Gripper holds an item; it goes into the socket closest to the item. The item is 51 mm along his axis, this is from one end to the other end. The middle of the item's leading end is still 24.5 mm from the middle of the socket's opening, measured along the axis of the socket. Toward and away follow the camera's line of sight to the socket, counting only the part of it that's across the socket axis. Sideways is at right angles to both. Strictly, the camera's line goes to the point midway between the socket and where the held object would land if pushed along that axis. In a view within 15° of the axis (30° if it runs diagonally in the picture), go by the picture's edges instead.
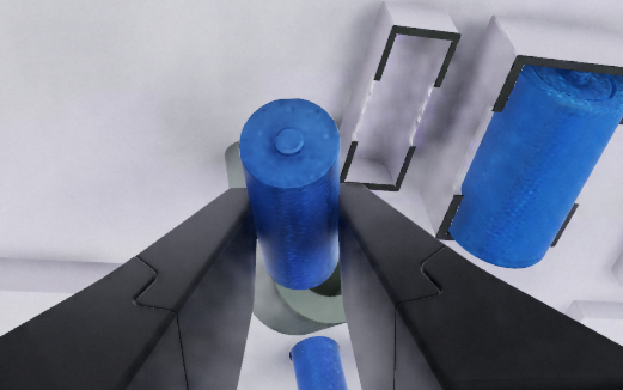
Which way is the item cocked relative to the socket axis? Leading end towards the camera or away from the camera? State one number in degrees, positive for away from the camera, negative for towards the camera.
11
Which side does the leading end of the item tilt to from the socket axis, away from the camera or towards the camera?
Away
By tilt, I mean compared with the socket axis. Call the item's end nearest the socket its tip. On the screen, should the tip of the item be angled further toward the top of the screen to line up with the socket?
Yes
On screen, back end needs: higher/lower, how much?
Lower, 17°
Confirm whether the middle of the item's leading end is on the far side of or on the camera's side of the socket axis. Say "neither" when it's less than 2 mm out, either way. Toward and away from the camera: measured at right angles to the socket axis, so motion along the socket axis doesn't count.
Camera's side
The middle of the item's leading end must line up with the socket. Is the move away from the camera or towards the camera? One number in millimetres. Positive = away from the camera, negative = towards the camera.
13.4
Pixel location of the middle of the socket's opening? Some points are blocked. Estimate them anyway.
(329, 260)
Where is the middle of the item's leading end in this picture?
(300, 254)
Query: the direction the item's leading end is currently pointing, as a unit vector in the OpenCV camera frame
[0.06, 0.45, 0.89]
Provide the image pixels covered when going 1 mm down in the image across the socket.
4.6
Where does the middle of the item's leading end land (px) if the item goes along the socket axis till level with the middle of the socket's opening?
(269, 273)
